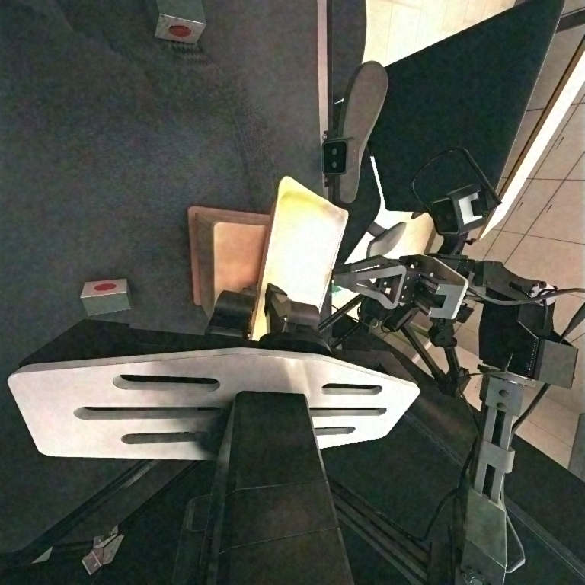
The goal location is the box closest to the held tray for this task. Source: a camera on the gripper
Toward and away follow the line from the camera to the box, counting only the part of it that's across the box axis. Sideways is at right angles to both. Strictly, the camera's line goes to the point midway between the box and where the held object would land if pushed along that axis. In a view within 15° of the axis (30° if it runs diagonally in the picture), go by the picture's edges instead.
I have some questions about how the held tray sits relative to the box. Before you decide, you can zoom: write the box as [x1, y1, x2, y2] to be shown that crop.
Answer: [130, 160, 430, 460]
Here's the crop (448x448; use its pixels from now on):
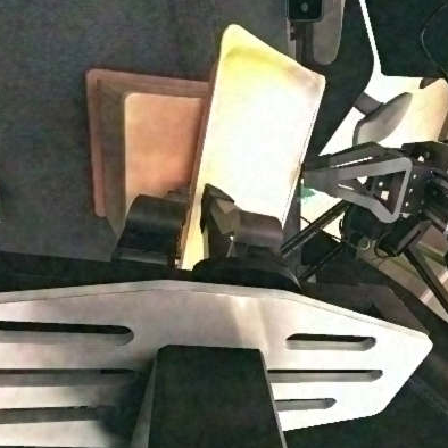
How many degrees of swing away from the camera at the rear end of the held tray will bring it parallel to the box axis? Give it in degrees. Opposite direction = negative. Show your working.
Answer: If it were straight, the held tray would be seen about 48° from end-on
It's seen about 57° from end-on
Its rear end leans 57 - 48 = 9° further from the camera, so its leading end points nearer to the camera
So: -9
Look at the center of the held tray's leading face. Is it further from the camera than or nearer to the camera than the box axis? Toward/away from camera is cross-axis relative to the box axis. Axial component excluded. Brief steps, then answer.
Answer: Leading end at [246, 186], box at [214, 188]
Gap along the axis ≈ 19.8 mm
Pushed straight on, it lands at [233, 177]
Its miss has a component of 8.0 px further from the camera
Scale that way ≈ 0.81 px/mm
Offset = 8.0 / 0.81 = 9.9 mm
So: Further
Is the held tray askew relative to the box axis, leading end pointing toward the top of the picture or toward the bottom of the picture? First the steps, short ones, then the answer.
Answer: Leading end at [246, 186]
10 mm back along its center line: [255, 190]
If it were straight, that would be at [254, 191]
The difference has a component of 2.0 px toward the top of the picture
At about 1.2 px/mm, that's 2.0 / 1.2 = 1.7 mm
Its rear end leans asin(1.7 / 10) = 10° that way, so its leading end points toward the bottom of the picture
So: Down
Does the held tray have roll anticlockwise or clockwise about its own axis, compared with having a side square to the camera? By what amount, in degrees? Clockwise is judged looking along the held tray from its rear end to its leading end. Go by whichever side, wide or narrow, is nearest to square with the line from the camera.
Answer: 18° anticlockwise
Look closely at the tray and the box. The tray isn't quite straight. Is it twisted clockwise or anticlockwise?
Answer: clockwise
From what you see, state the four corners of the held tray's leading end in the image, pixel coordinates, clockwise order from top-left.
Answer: [213, 36], [310, 85], [262, 258], [168, 309]
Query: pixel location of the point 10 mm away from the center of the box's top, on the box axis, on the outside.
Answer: [220, 193]
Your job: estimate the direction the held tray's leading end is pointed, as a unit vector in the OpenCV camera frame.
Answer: [-0.76, -0.36, 0.54]
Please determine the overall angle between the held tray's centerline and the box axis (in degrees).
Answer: 13
